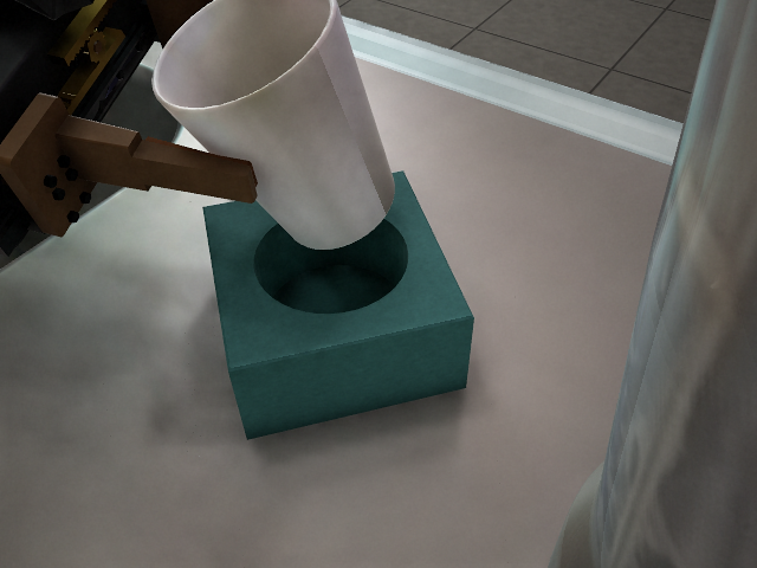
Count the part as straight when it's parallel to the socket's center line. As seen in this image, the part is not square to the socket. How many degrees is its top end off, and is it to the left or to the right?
20 degrees, to the left
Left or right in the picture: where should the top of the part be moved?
Right
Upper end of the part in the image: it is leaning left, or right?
left
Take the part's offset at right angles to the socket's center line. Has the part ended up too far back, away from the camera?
Yes
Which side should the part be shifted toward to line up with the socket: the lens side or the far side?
the lens side
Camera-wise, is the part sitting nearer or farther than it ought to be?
farther
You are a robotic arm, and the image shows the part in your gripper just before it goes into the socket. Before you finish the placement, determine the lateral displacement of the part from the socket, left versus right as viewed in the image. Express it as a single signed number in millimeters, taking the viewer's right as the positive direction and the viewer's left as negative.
+5 mm
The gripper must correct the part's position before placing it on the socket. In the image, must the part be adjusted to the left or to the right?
To the left
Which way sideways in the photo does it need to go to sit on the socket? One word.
left
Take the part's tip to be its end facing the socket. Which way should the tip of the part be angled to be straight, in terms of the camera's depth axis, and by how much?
Toward the camera, 5°
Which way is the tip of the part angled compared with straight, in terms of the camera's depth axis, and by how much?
Away from the camera, 5°
